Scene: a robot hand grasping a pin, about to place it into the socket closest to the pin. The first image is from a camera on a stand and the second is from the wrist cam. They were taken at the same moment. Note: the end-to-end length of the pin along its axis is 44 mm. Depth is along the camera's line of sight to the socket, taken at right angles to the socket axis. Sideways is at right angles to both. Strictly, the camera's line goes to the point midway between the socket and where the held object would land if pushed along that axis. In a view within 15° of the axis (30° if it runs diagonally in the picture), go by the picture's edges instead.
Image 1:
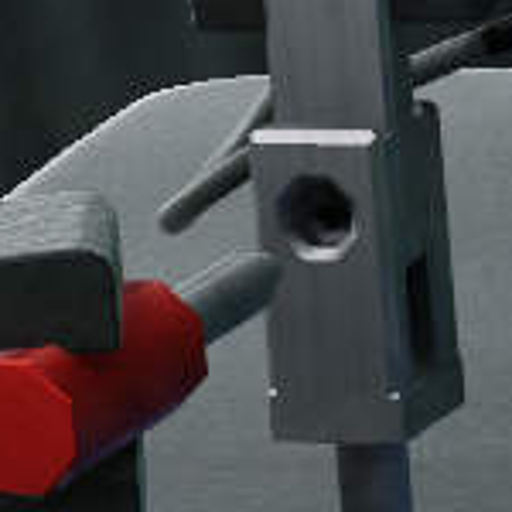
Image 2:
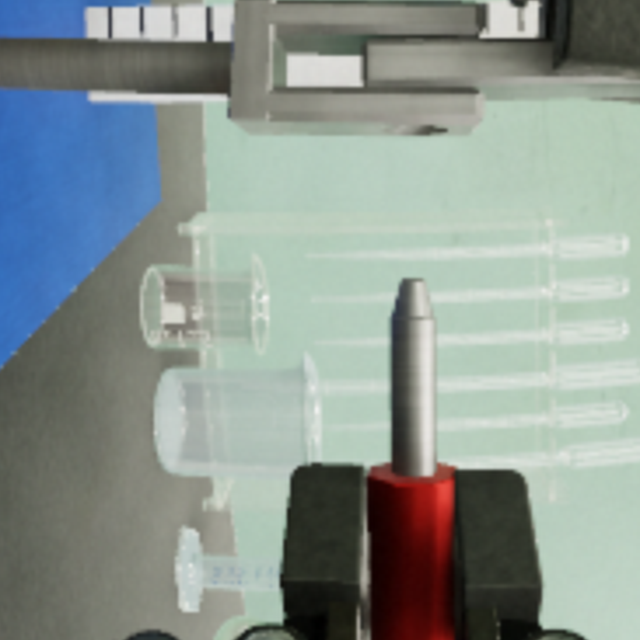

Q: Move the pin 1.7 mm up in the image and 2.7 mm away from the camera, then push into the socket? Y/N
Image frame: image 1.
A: Yes. It's already straight, so go ahead.

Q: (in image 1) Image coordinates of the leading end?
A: [267, 269]

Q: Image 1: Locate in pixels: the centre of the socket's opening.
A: [317, 217]

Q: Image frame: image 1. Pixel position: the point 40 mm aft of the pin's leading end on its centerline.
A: [35, 414]

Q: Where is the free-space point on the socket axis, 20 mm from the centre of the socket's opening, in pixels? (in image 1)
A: [207, 279]

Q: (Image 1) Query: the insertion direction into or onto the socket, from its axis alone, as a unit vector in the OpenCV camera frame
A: [0.46, -0.30, 0.83]

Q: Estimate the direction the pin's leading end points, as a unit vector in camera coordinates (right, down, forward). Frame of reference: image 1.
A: [0.44, -0.31, 0.84]

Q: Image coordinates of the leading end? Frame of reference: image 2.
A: [413, 278]

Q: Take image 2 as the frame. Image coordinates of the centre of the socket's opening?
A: [414, 129]

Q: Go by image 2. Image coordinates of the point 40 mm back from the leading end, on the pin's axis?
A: [415, 617]

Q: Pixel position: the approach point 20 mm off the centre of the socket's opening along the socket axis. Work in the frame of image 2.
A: [415, 317]

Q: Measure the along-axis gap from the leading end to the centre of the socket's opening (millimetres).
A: 15.9 mm

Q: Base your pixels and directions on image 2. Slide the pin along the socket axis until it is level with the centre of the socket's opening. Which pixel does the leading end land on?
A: [412, 133]

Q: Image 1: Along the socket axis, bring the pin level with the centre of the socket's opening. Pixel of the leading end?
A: [353, 220]

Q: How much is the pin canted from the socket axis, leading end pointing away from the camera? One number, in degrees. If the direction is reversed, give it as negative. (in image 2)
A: -1.1

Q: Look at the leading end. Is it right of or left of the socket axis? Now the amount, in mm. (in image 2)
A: Left, 0.2 mm
